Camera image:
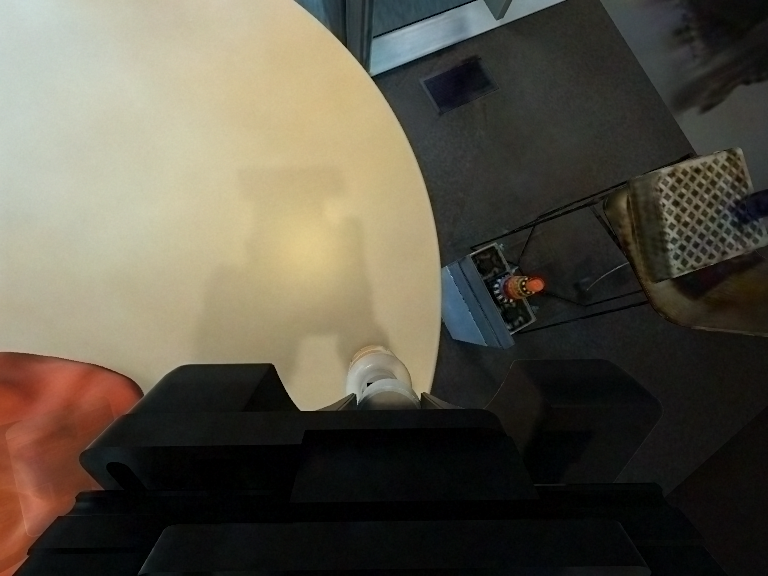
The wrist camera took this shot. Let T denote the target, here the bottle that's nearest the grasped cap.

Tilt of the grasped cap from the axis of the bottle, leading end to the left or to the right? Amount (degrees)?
right, 9°
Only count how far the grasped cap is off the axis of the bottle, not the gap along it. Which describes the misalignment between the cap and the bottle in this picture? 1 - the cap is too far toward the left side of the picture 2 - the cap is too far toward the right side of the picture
2
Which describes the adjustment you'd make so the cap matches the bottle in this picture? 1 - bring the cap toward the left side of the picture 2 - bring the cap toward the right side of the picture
1
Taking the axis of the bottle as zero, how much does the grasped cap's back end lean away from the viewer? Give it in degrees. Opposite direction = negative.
+5
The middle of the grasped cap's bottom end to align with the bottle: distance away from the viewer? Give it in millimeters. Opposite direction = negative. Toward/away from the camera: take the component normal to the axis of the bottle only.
+1.7
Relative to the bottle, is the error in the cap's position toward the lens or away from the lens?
Toward the lens
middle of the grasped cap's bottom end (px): (389, 409)
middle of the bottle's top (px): (381, 396)
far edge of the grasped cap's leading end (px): (398, 438)
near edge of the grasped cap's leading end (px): (379, 379)
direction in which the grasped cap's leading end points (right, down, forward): [0.02, -0.02, 1.00]
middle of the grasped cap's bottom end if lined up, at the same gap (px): (386, 413)
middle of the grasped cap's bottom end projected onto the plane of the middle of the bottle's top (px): (383, 392)
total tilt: 10°
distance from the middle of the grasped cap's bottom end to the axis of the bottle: 2.8 mm
